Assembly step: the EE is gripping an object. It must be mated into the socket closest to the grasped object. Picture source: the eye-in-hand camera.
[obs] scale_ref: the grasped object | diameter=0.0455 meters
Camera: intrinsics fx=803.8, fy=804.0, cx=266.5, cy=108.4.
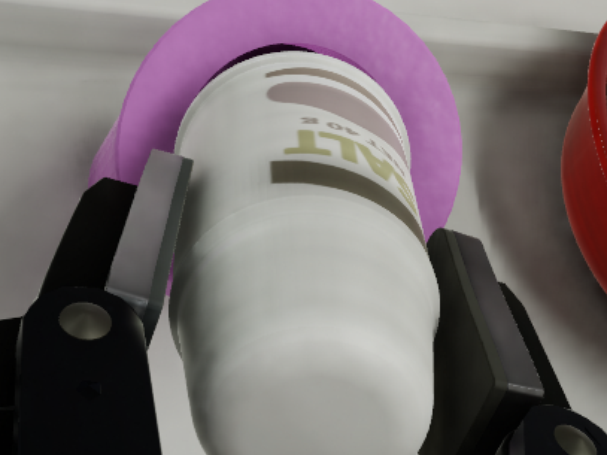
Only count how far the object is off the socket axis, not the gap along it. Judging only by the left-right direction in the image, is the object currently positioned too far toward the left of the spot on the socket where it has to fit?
Yes
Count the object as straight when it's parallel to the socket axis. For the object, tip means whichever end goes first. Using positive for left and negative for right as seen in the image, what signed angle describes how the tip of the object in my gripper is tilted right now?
-4°
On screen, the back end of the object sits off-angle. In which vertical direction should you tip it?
Up
